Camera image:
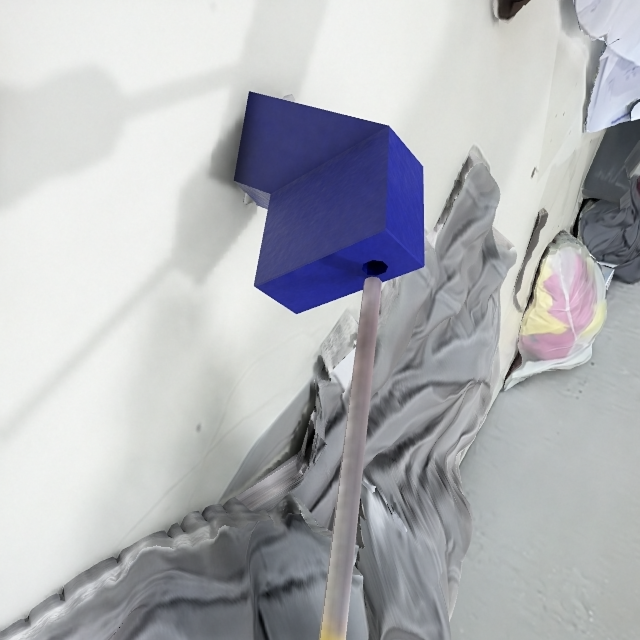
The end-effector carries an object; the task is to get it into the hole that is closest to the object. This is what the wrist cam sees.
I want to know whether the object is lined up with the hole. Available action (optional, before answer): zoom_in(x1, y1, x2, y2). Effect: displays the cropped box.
zoom_in(290, 250, 440, 400)
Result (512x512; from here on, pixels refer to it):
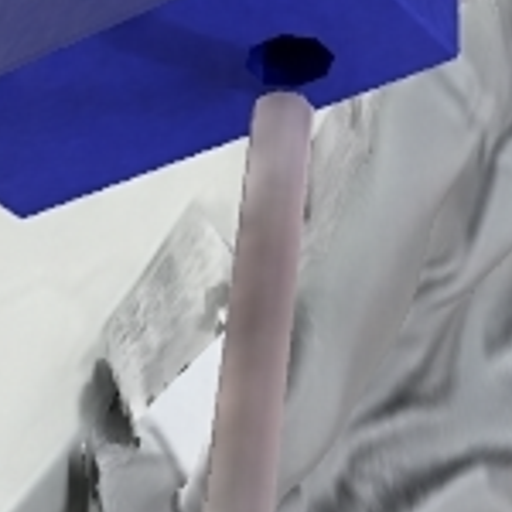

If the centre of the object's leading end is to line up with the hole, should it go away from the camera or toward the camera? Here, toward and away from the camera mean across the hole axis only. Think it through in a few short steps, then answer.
Leading end at (283, 110), hole at (289, 61)
Gap along the axis ≈ 3.0 mm
Pushed straight in, it lands at (284, 78)
Its miss has a component of 17.3 px away from the camera
Scale that way ≈ 7.71 px/mm
Offset = 17.3 / 7.71 = 2.2 mm
So: Toward

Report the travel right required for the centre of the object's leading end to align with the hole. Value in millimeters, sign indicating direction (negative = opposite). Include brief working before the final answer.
Leading end at (283, 110), hole at (289, 61)
Gap along the axis ≈ 3.0 mm
Pushed straight in, it lands at (284, 78)
Its miss has a component of 3.8 px left
Scale that way ≈ 13.13 px/mm
Offset = 3.8 / 13.13 = 0.3 mm
So: 0.3

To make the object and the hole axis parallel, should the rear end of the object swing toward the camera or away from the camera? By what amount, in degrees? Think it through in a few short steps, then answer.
Leading end at (283, 110)
20 mm back along its center line: (253, 331)
If it were straight, that would be at (271, 343)
The difference has a component of 10.5 px toward the camera
At about 6.56 px/mm, that's 10.5 / 6.56 = 1.6 mm
Its rear end leans asin(1.6 / 20) = 5° that way, so its leading end points away from the camera
So: Away, 5 degrees

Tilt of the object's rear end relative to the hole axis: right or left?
Left

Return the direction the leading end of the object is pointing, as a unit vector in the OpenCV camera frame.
[0.16, -0.81, 0.56]
